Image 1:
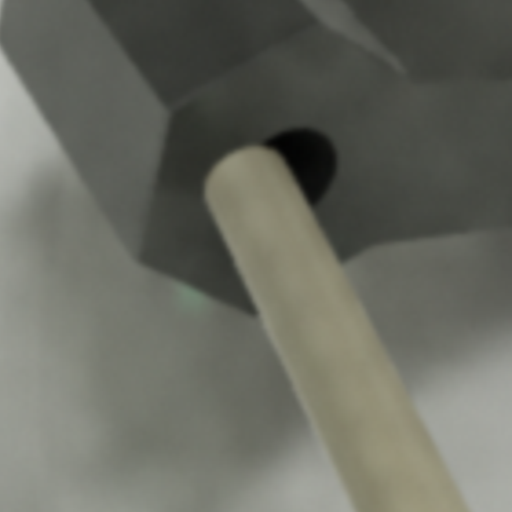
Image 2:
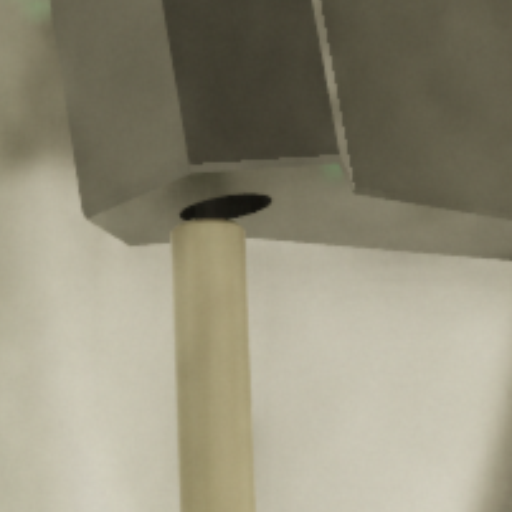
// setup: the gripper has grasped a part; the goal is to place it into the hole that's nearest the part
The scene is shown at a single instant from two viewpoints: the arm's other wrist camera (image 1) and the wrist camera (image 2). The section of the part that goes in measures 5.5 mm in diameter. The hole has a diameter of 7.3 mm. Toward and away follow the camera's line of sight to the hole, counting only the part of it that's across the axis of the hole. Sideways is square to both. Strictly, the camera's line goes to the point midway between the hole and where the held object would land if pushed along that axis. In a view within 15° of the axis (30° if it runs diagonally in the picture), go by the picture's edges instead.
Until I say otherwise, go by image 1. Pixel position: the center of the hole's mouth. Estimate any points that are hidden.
x=287, y=176
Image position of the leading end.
x=243, y=176
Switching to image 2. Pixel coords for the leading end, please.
x=207, y=225
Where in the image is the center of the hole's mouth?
x=225, y=208
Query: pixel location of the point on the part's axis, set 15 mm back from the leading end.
x=214, y=428
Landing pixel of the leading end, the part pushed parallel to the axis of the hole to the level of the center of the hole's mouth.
x=202, y=195
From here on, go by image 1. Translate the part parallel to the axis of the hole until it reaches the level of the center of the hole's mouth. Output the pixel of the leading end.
x=228, y=155
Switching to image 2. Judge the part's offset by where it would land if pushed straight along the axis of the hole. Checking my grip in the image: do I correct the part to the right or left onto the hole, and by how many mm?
Right, 1.6 mm
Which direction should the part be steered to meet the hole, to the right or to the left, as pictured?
It should be steered to the right.
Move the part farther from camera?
Yes
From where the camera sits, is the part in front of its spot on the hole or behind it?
in front
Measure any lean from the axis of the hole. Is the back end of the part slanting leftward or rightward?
It slants leftward.
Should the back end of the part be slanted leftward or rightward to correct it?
It should be slanted rightward.
